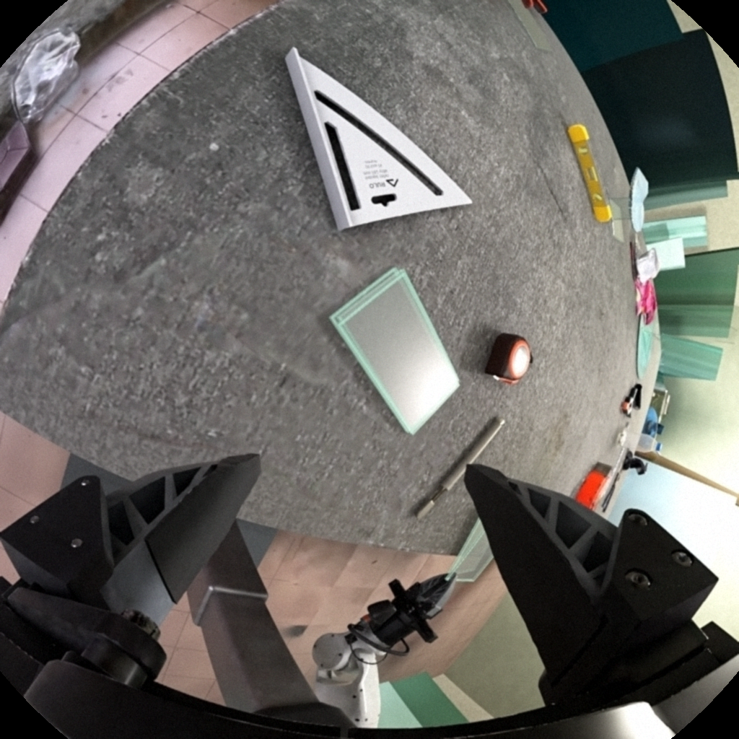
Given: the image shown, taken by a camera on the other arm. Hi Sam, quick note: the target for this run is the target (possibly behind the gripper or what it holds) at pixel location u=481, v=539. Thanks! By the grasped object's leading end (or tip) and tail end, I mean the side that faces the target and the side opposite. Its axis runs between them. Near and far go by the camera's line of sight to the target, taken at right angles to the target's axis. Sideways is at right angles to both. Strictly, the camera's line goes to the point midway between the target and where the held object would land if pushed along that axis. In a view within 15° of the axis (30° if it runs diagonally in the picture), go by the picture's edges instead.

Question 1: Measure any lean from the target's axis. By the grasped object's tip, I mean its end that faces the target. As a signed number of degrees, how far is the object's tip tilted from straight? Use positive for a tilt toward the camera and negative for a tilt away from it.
-5°
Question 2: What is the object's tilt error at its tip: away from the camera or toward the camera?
The tip is off by 5° away from the camera.
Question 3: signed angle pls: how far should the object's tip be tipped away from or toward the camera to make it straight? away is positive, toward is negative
-5°
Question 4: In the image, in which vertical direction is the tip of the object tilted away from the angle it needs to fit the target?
Up
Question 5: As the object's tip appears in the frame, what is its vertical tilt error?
Tip tilted up
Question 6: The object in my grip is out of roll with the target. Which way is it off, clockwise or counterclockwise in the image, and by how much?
Clockwise, by 3°.
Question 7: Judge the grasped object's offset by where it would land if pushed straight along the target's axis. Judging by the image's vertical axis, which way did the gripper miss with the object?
Down
